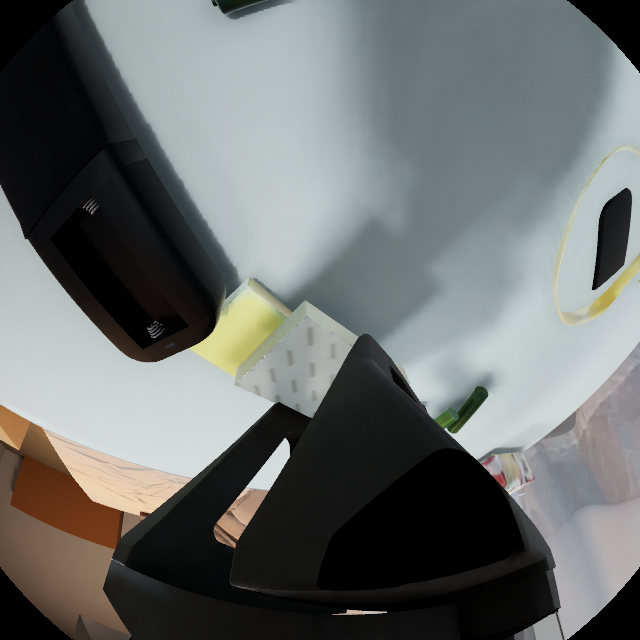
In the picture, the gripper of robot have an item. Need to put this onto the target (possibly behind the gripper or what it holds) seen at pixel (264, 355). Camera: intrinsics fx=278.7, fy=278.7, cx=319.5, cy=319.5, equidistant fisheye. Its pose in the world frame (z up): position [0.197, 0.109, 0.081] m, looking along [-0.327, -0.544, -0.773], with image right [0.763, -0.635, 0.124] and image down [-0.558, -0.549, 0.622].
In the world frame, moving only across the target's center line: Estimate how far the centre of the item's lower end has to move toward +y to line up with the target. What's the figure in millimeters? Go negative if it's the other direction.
12.1
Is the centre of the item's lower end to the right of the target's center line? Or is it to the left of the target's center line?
Right
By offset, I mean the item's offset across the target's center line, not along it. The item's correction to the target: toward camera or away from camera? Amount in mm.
Away from camera, 2.5 mm.
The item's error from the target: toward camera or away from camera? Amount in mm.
Toward camera, 2.5 mm.
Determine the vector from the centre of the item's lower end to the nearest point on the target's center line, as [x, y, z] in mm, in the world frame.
[-17.9, 12.1, 0.0]
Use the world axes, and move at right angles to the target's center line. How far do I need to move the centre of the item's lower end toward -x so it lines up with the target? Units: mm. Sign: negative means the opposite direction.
17.9
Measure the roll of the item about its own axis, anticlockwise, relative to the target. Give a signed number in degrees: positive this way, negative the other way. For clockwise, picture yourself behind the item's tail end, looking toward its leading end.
7.1
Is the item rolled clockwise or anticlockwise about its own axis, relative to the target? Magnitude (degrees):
Anticlockwise, 7.1°
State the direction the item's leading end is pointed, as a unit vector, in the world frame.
[0.02, -0.01, -1.00]
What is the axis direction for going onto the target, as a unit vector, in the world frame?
[0.00, 0.00, -1.00]
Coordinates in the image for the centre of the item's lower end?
(324, 370)
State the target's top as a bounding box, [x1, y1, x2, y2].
[185, 286, 342, 401]
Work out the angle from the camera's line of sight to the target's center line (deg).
45.8°
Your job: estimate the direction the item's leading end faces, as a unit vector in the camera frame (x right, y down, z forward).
[-0.10, -0.62, 0.77]
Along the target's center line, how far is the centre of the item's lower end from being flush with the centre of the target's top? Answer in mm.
11.7 mm
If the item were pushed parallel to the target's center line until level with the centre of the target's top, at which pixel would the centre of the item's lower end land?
(320, 346)
